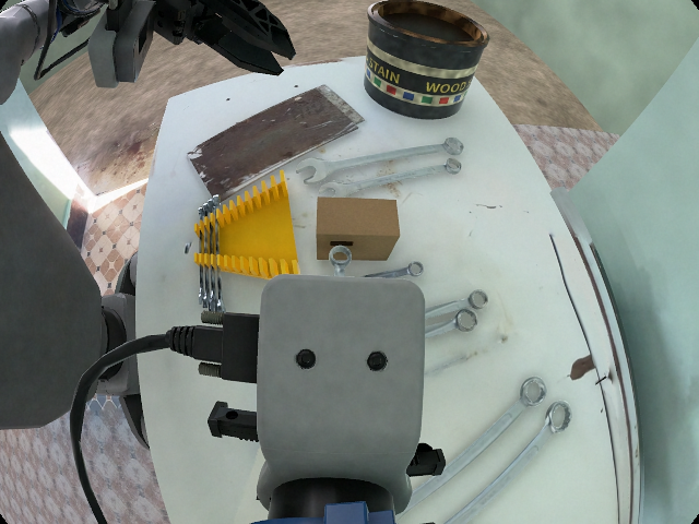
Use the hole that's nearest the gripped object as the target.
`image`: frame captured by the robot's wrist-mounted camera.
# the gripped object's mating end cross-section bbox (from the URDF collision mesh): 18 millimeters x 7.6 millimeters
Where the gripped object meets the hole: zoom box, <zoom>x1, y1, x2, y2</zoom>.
<zoom>270, 200, 380, 310</zoom>
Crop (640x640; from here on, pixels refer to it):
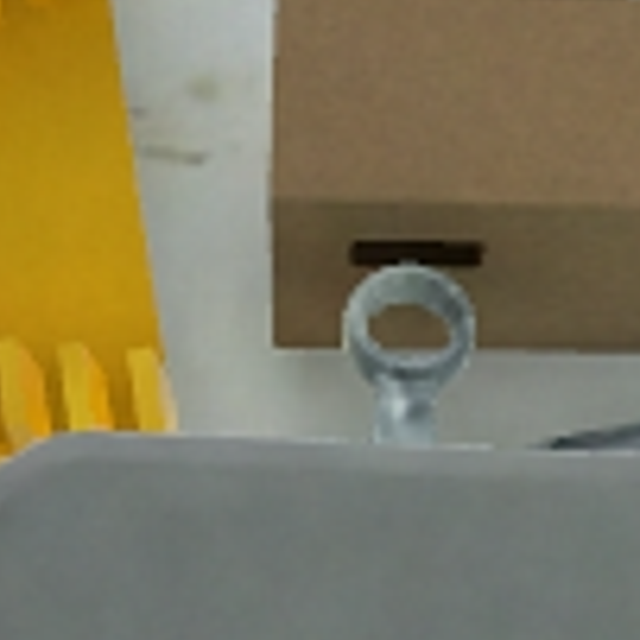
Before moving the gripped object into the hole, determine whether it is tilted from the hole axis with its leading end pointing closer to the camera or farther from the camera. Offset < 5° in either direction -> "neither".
farther
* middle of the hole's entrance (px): (416, 254)
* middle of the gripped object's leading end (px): (411, 275)
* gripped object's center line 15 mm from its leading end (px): (406, 368)
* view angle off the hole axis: 65°
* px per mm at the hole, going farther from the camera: 3.1
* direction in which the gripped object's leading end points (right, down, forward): [0.03, -0.86, 0.51]
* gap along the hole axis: 3.1 mm
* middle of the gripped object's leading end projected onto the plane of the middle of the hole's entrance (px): (411, 255)
